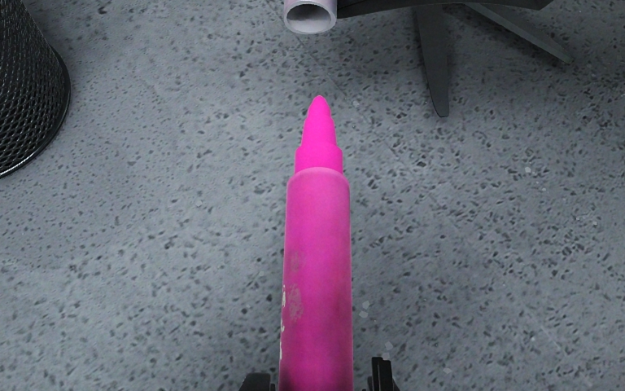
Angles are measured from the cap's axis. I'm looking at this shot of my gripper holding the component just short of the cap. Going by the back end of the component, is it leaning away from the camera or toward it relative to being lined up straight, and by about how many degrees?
Toward the camera, 5°
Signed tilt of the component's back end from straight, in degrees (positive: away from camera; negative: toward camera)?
-5°
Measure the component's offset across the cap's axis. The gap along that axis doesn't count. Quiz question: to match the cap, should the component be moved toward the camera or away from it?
Away from it
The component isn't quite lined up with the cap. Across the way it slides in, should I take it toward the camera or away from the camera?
away
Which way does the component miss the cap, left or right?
right
